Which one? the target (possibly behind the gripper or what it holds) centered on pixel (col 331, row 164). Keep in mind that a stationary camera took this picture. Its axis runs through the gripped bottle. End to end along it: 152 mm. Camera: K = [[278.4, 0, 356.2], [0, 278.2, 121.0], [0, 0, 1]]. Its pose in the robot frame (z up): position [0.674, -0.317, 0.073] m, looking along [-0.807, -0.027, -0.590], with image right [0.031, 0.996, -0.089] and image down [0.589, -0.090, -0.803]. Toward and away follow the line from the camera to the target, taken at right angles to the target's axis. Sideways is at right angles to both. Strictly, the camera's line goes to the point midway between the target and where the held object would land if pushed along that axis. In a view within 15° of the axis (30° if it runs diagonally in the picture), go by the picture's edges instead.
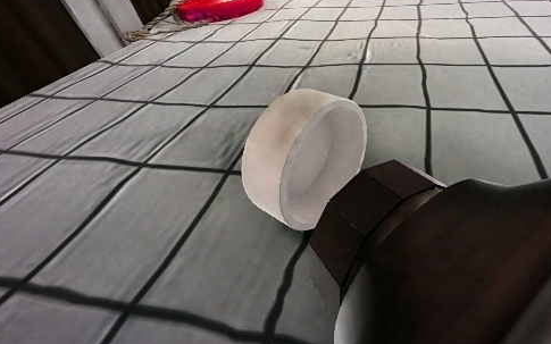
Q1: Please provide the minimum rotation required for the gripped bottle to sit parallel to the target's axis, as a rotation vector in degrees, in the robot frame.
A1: [-8, 5, 20]

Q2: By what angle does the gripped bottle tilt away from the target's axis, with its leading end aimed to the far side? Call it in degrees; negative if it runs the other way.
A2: +19

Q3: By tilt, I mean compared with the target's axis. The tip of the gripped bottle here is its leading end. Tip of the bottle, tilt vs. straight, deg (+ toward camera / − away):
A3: -19°

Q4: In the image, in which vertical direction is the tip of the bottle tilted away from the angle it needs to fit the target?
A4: Up

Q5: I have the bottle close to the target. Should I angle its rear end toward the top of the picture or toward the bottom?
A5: Top
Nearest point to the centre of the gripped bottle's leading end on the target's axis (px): (395, 192)
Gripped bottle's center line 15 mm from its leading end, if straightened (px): (441, 263)

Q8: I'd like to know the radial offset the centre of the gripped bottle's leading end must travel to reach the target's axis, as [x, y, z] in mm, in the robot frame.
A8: [-8.7, 6.1, 0.1]
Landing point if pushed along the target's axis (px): (305, 192)

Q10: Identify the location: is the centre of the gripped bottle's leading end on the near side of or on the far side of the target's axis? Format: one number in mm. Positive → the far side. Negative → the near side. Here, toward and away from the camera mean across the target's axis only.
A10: -5.6

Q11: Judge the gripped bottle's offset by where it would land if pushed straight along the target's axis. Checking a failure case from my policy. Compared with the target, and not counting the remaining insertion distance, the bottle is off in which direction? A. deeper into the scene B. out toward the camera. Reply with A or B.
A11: B
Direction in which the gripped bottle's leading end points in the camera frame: [-0.57, -0.29, 0.76]

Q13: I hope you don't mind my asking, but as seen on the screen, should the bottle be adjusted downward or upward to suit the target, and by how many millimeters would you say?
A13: Upward, 9.1 mm

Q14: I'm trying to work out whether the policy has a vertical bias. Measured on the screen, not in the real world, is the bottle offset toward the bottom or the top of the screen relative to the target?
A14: Bottom
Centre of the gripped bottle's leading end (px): (373, 227)
